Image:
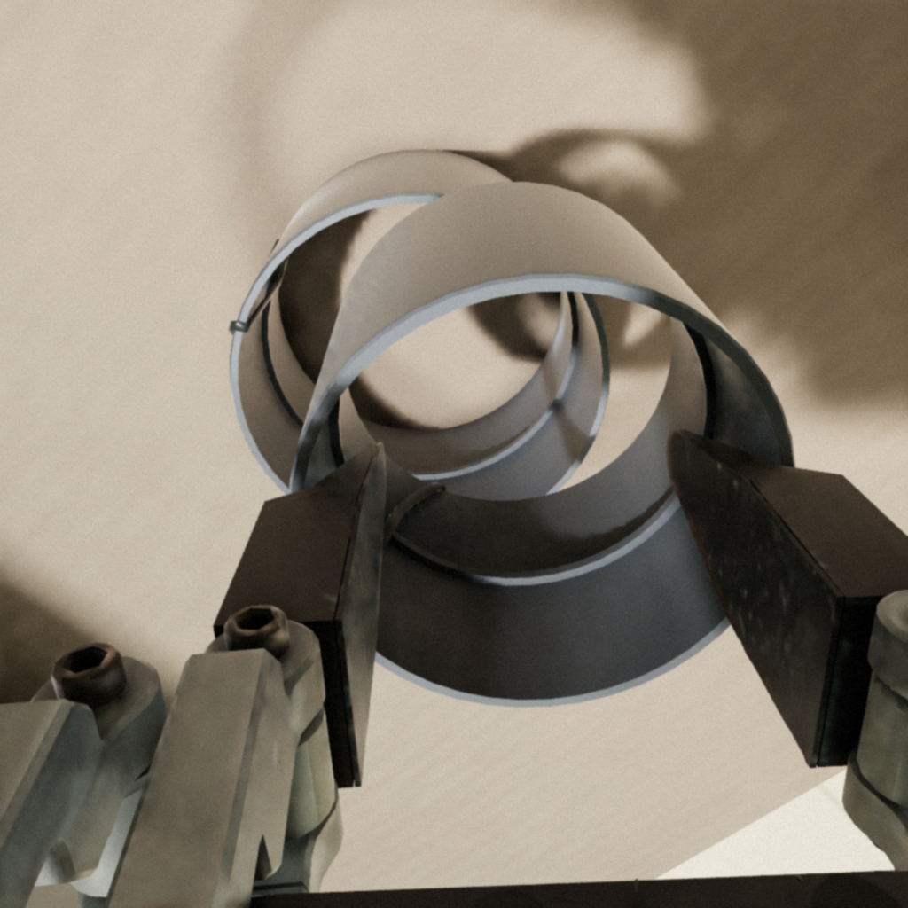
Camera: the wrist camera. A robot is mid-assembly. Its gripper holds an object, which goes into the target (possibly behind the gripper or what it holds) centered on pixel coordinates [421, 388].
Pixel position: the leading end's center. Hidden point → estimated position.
(506, 361)

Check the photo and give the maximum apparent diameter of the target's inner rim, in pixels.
363 px

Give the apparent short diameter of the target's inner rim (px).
336 px

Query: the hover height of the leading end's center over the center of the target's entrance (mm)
24.1 mm

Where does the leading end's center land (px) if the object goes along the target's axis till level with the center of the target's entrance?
(496, 322)

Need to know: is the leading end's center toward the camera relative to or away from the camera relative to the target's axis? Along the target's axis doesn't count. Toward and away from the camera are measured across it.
toward

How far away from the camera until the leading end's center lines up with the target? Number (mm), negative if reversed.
14.0

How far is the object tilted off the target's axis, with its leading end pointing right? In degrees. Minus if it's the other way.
1

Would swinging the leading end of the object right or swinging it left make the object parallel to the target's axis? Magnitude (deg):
left, 1 degree
